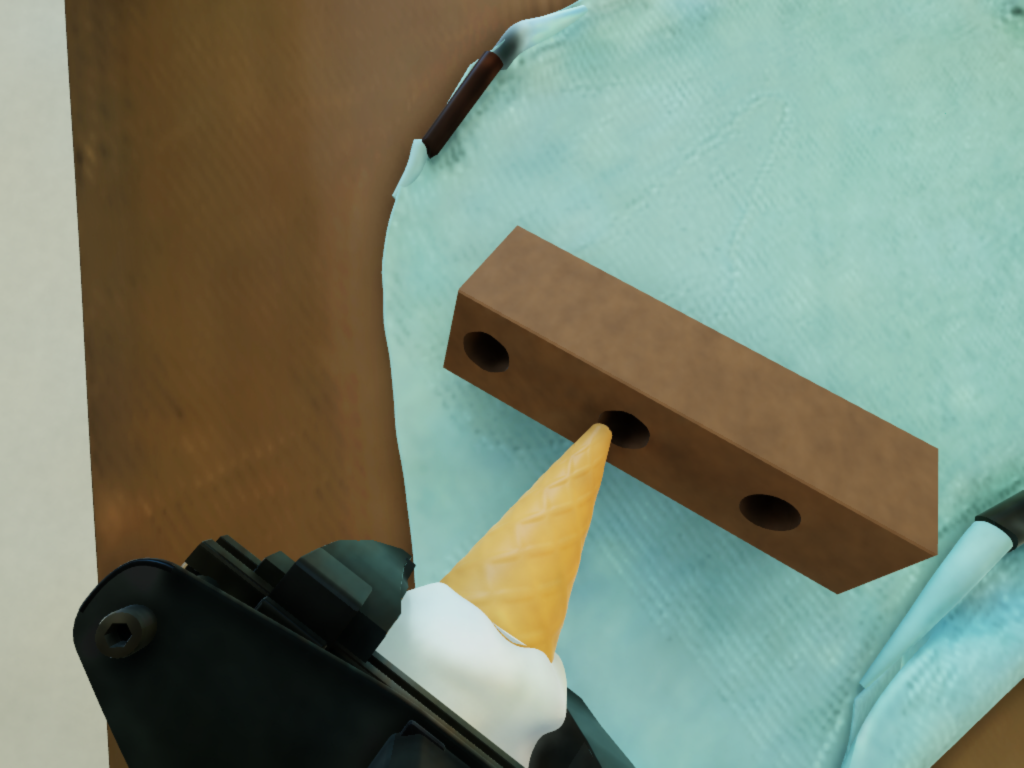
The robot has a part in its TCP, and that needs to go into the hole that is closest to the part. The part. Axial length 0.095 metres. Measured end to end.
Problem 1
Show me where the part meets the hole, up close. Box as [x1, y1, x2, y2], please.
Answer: [420, 340, 720, 640]
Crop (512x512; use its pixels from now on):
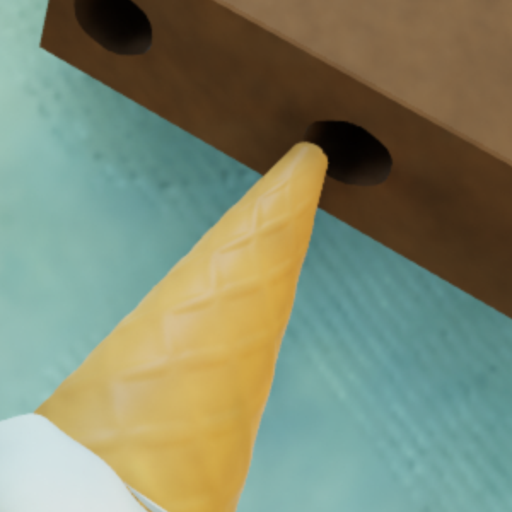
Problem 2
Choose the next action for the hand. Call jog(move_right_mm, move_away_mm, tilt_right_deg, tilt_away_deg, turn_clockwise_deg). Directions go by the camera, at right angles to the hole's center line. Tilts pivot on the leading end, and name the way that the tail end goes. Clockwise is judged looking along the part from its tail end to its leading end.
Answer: jog(4.5, 2.7, 3, -15, 0)
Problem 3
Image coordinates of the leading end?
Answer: [315, 147]
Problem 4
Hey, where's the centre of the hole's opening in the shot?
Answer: [346, 153]
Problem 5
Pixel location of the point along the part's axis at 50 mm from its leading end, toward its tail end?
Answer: [138, 459]
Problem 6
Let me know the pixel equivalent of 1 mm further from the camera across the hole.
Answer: 4.1
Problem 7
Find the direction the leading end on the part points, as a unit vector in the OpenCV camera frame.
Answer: [0.52, -0.78, 0.36]
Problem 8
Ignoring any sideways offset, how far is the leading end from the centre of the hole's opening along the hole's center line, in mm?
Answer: 3.5 mm
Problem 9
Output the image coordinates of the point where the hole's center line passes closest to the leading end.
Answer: [338, 170]
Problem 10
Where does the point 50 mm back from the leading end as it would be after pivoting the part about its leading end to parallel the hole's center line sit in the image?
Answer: [161, 450]
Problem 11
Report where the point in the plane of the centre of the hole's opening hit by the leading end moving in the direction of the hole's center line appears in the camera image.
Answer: [323, 130]
